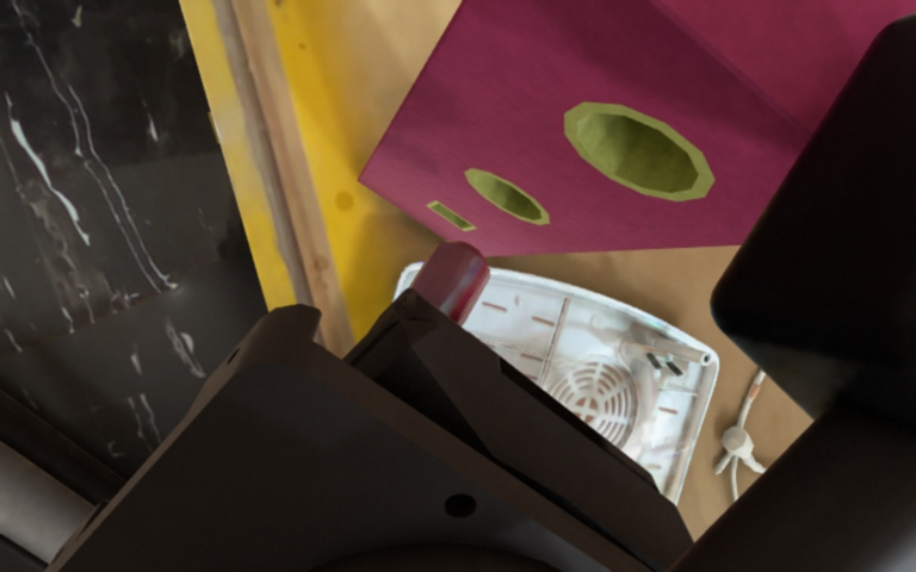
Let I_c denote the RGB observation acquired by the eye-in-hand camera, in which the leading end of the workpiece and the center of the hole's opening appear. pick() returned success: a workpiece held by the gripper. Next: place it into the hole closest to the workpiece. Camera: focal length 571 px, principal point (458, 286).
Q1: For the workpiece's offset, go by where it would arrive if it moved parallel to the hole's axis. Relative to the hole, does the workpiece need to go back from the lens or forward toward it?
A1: Forward toward the lens, 5.5 mm.
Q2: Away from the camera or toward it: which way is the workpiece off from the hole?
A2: away
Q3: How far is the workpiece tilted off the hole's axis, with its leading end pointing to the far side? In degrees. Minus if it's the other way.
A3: 16
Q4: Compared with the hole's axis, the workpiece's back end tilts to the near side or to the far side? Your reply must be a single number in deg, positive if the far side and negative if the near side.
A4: -16
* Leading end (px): (468, 252)
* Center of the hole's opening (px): (506, 197)
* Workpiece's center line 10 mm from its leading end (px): (453, 276)
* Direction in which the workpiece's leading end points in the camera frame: [0.47, -0.80, 0.37]
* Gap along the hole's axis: 0.0209 m
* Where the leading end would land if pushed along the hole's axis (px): (500, 199)
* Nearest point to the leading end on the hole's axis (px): (473, 252)
